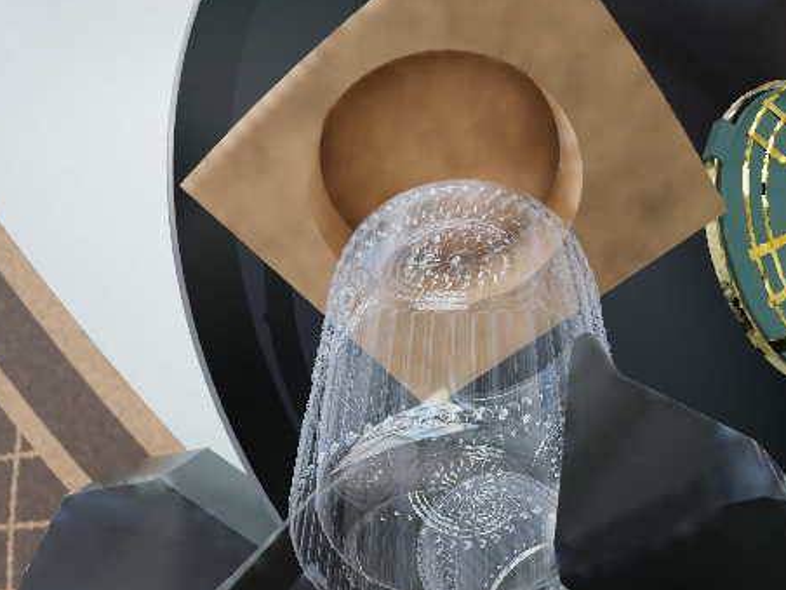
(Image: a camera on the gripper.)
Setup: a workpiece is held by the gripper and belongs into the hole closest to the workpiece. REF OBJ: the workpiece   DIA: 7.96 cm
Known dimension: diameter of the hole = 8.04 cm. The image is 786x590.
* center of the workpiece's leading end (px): [463, 299]
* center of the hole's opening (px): [446, 186]
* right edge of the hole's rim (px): [582, 165]
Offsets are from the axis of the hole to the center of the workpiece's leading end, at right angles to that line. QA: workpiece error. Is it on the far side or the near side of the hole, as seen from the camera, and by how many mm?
Far side, 34.4 mm
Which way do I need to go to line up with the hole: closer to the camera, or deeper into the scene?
Closer to the camera.
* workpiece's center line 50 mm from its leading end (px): [463, 405]
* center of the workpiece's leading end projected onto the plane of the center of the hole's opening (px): [461, 288]
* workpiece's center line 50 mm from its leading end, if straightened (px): [480, 404]
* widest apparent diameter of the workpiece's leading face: 255 px
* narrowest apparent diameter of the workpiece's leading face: 220 px
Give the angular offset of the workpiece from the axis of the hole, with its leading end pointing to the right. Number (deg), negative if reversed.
4.8
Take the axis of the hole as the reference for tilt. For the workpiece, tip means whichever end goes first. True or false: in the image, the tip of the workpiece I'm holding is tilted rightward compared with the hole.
True
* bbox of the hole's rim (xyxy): [307, 50, 582, 304]
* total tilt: 4.8 deg
